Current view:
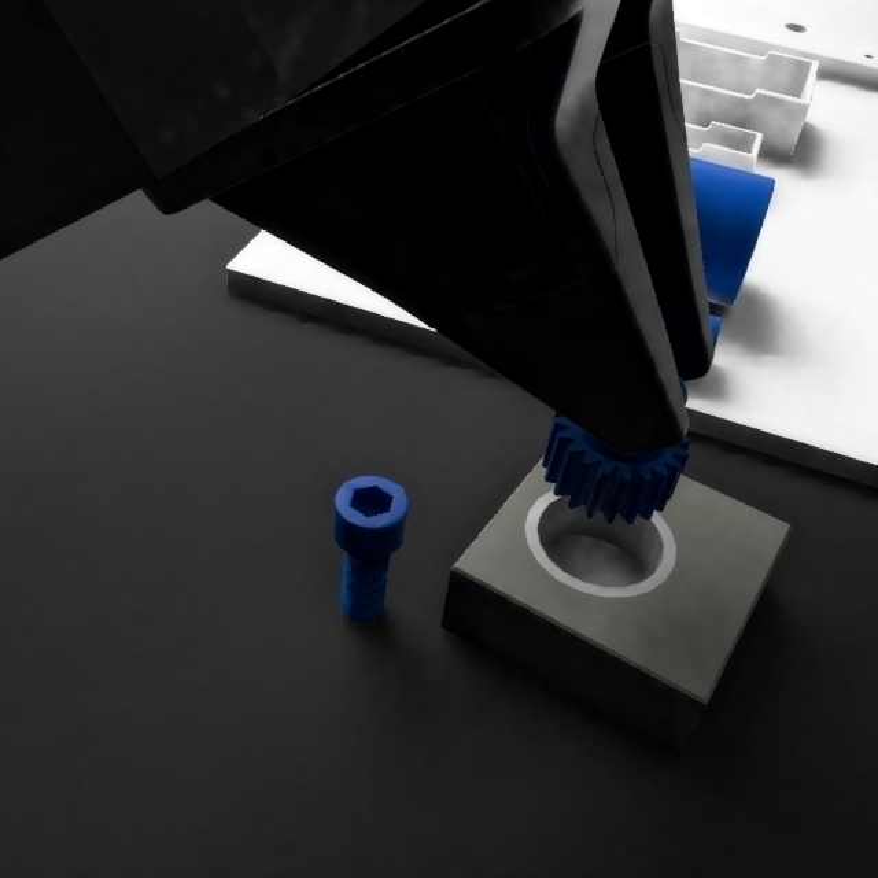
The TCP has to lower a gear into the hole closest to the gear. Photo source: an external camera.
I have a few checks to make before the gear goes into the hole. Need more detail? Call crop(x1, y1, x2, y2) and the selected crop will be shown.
crop(450, 390, 730, 670)
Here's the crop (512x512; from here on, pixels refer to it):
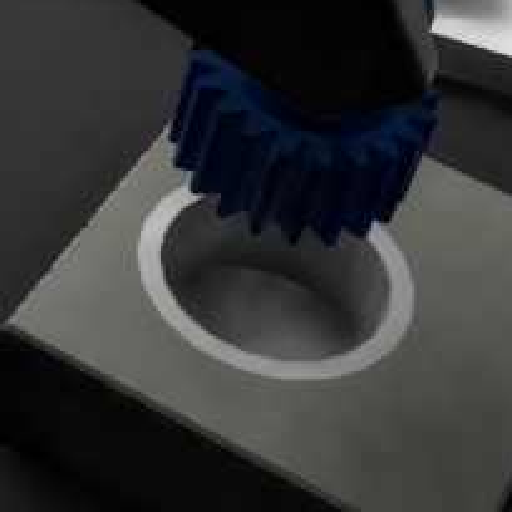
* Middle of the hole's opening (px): (275, 270)
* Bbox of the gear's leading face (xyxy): [168, 72, 405, 246]
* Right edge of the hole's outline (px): (390, 306)
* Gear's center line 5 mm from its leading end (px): (300, 117)
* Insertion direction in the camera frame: [-0.11, 0.74, 0.67]
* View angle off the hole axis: 45 deg
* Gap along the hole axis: 19 mm
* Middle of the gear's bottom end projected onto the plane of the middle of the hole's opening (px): (244, 296)
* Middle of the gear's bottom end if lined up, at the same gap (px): (319, 130)
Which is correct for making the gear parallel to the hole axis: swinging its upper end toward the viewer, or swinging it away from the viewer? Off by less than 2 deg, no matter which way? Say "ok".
ok
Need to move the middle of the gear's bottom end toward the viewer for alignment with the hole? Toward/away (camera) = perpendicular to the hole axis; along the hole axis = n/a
No
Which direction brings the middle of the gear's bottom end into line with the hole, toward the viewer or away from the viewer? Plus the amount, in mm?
5 mm away
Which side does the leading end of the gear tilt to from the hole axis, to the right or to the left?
Left
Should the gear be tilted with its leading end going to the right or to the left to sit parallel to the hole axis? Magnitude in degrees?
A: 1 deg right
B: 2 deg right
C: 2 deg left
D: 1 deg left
B
